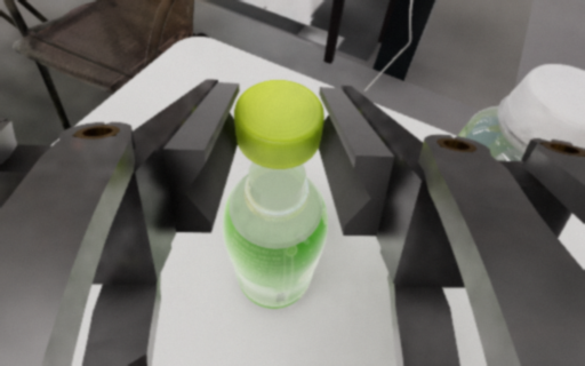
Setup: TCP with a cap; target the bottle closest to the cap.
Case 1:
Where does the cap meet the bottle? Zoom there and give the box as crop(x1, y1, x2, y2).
crop(190, 80, 370, 260)
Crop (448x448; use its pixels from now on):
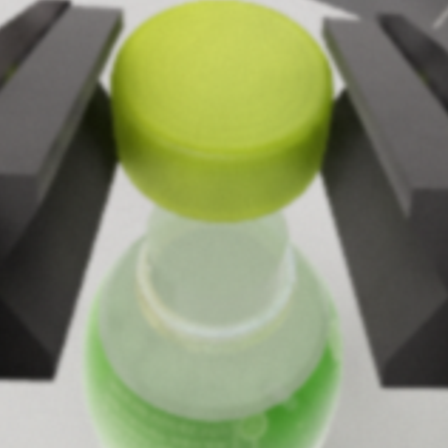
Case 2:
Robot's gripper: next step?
Shift the cap 3 mm to the far side. Then push it straight on.
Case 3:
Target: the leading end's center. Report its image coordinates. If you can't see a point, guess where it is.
x=221, y=135
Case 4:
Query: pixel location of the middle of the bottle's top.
x=217, y=232
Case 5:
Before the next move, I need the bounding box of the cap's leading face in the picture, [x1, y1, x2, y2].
[115, 59, 325, 222]
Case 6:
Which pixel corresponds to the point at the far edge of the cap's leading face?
x=223, y=59
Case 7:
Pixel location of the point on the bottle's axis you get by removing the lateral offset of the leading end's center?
x=220, y=120
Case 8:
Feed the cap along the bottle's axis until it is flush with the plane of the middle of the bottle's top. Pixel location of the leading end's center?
x=218, y=246
